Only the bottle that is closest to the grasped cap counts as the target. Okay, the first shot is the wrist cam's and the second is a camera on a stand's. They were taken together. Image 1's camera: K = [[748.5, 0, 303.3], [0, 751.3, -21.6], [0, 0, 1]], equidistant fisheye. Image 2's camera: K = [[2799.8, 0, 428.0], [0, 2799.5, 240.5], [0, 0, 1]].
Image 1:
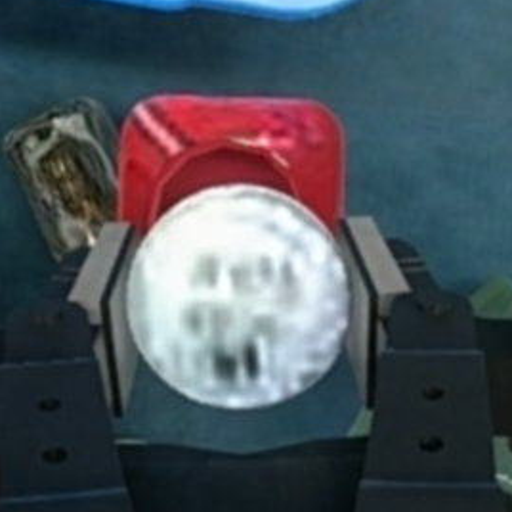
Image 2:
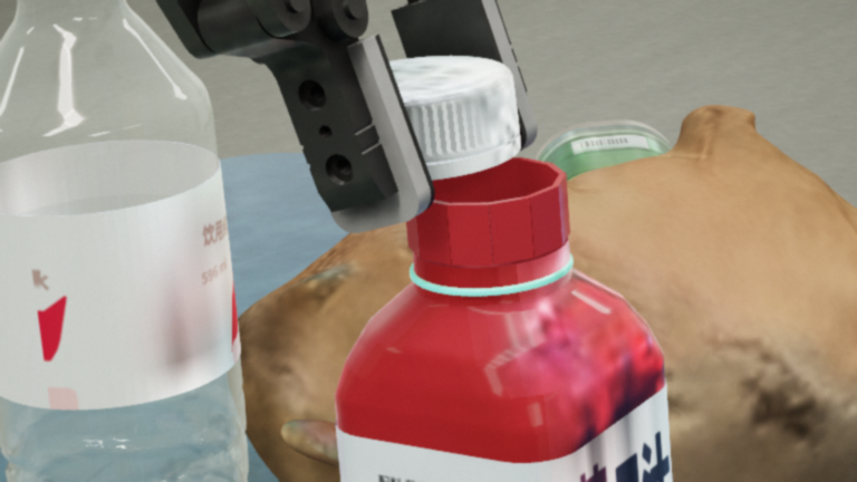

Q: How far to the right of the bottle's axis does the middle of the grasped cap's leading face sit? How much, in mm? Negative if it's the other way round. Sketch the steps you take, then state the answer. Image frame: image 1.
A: Leading end at (240, 287), bottle at (226, 223)
Gap along the axis ≈ 5.6 mm
Pushed straight on, it lands at (240, 282)
Its miss has a component of 14.5 px to the right
Scale that way ≈ 5.04 px/mm
Offset = 14.5 / 5.04 = 2.9 mm
Answer: 2.9
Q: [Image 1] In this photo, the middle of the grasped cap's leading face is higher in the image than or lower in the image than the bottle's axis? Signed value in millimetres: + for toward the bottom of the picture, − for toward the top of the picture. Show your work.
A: Leading end at (240, 287), bottle at (226, 223)
Gap along the axis ≈ 5.6 mm
Pushed straight on, it lands at (240, 282)
Its miss has a component of 59.4 px toward the bottom of the picture
Scale that way ≈ 4.92 px/mm
Offset = 59.4 / 4.92 = 12.1 mm
Answer: 12.1
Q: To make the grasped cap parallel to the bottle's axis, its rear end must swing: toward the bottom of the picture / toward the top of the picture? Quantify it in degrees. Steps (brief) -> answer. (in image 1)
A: Leading end at (240, 287)
10 mm back along its center line: (240, 297)
If it were straight, that would be at (239, 296)
The difference has a component of 1.1 px toward the bottom of the picture
At about 5.39 px/mm, that's 1.1 / 5.39 = 0.2 mm
Its rear end leans asin(0.2 / 10) = 1° that way, so its leading end points toward the top of the picture
Answer: Up, 1°
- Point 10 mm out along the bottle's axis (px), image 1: (224, 227)
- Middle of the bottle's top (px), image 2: (484, 180)
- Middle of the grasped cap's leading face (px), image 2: (426, 154)
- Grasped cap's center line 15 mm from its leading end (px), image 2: (419, 85)
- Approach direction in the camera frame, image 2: [0.08, 0.95, 0.31]
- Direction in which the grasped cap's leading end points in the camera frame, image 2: [0.10, 0.95, 0.30]
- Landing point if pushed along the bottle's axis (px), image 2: (429, 179)
